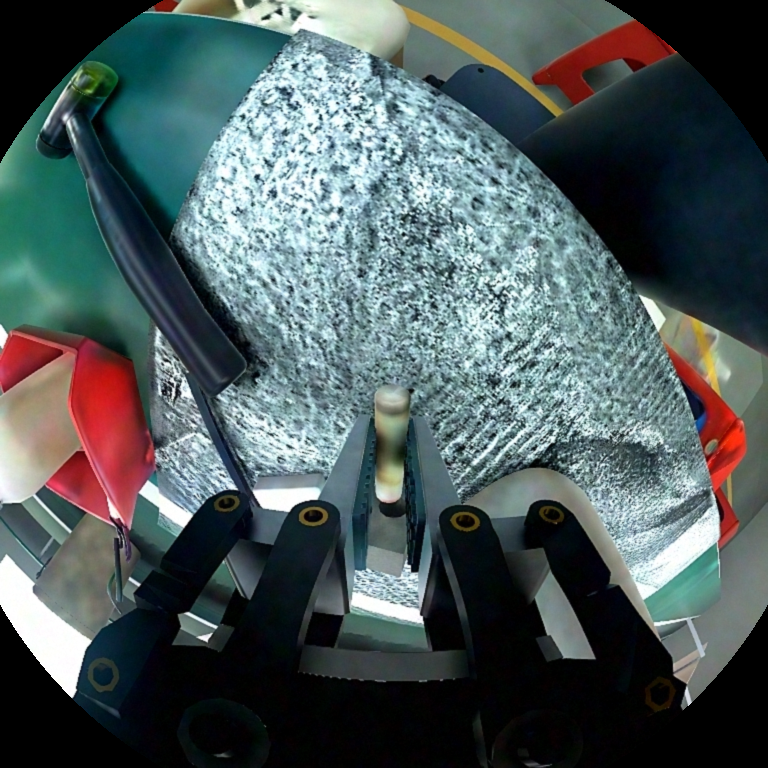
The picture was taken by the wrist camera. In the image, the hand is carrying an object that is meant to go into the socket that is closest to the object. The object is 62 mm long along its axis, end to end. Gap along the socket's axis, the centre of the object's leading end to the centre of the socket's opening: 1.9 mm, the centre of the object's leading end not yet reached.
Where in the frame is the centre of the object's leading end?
(388, 493)

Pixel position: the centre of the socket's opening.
(393, 506)

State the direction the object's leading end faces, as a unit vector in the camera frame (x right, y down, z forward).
[-0.01, 0.81, 0.58]

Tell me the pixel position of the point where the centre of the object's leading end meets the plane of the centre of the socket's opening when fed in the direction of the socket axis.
(388, 496)

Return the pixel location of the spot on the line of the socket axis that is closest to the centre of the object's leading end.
(393, 504)

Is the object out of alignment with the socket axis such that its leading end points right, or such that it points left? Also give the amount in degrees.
0.0 degrees

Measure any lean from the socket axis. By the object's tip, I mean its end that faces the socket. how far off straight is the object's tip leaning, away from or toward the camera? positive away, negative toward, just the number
+8.4°

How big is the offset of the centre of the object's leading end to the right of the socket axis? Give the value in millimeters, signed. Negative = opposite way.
-2.7

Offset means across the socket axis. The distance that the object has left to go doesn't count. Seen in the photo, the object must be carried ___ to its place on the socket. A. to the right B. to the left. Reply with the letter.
A

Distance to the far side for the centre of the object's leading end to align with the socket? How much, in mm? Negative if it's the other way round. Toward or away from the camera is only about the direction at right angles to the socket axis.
-6.7

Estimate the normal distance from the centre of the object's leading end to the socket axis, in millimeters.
7.2 mm
